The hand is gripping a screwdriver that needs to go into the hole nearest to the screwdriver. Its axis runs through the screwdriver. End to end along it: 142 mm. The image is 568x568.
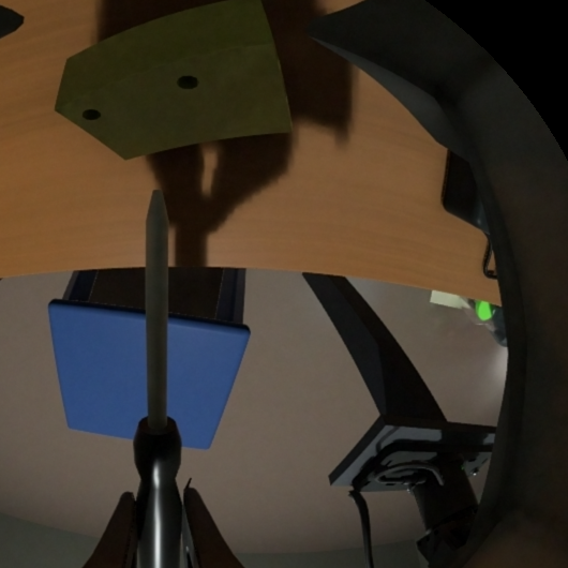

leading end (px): (157, 190)
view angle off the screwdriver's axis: 80°
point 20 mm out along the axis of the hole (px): (188, 140)
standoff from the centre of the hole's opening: 33.5 mm
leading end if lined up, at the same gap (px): (189, 190)
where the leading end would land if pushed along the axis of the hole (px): (160, 82)
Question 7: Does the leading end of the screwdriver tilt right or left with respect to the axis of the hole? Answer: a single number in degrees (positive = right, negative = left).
0
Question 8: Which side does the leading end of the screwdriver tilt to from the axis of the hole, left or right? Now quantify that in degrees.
0°
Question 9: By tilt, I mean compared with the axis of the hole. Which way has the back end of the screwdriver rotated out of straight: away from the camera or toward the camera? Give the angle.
Away from the camera, 15°
